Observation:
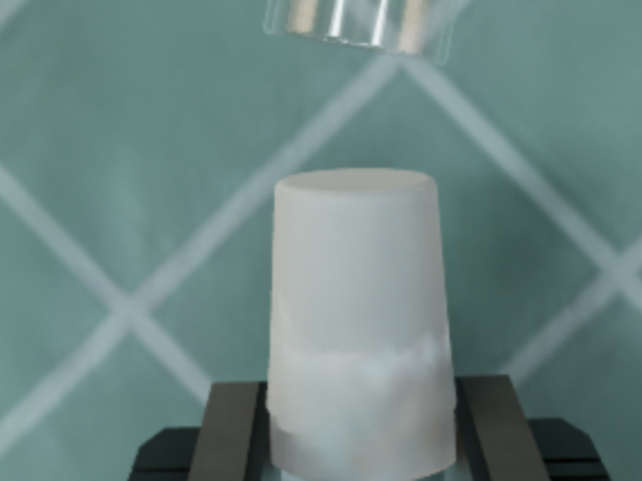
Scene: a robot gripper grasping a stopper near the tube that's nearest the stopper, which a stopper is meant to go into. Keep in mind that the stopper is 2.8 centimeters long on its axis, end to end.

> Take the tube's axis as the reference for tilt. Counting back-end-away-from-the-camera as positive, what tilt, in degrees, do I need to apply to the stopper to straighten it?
-4 degrees
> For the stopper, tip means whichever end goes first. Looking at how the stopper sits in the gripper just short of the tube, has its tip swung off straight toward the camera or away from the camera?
Its tip has swung 4° toward the camera.
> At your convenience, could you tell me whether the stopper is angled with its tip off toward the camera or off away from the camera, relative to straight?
Toward
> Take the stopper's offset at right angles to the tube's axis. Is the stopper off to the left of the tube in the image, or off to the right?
It's off to the right.
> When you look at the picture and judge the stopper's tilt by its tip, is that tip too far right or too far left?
The tip is too far left.
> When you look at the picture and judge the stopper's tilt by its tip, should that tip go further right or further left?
The tip should go further right.
